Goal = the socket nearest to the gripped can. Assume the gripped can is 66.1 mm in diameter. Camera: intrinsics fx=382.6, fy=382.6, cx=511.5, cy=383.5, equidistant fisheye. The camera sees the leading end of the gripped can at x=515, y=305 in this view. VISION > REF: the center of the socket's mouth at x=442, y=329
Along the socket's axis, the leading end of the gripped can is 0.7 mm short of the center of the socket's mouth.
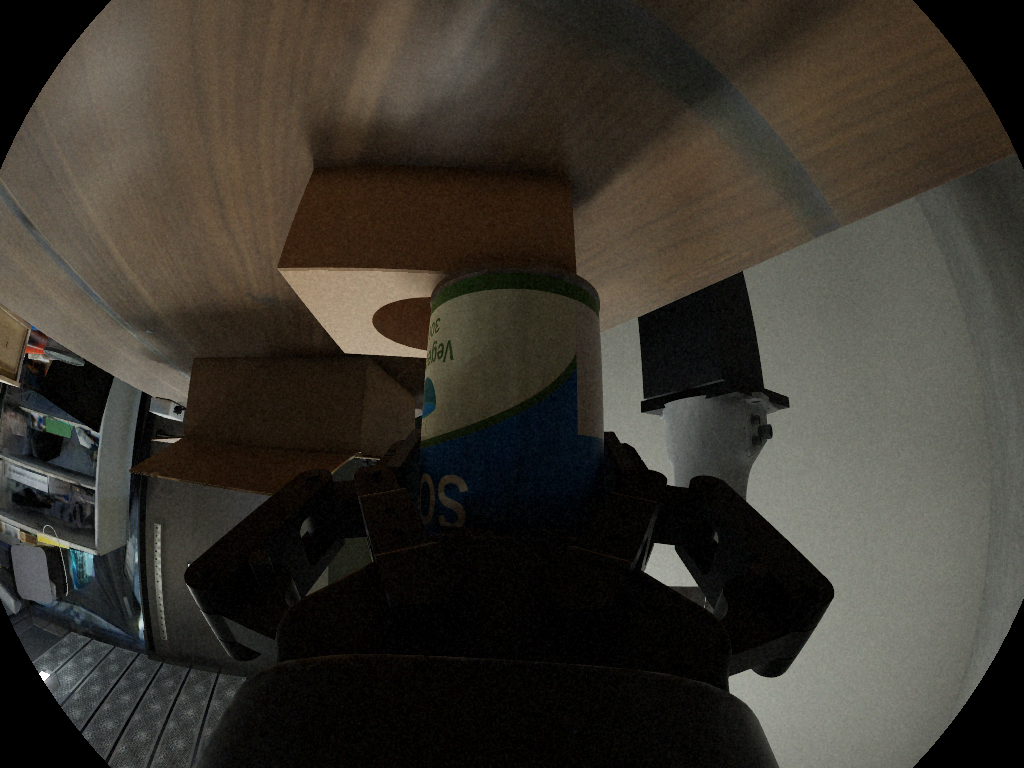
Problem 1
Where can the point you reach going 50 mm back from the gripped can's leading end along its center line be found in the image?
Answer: x=512, y=432
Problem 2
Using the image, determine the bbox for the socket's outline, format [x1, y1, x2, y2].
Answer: [372, 297, 513, 353]
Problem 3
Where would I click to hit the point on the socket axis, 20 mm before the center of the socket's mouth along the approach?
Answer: x=439, y=370
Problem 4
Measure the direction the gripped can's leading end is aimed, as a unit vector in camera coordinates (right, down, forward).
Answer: [0.02, -0.97, 0.24]
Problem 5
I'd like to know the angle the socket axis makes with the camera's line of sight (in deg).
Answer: 68°
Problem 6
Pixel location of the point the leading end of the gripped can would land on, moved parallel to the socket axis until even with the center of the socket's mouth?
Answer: x=515, y=303
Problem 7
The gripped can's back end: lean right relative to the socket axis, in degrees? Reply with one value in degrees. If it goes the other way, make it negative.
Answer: 1
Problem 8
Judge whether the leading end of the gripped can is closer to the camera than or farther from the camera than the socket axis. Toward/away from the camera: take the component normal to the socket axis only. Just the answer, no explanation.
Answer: closer
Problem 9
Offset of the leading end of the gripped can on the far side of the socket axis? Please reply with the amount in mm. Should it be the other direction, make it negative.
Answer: -32.8
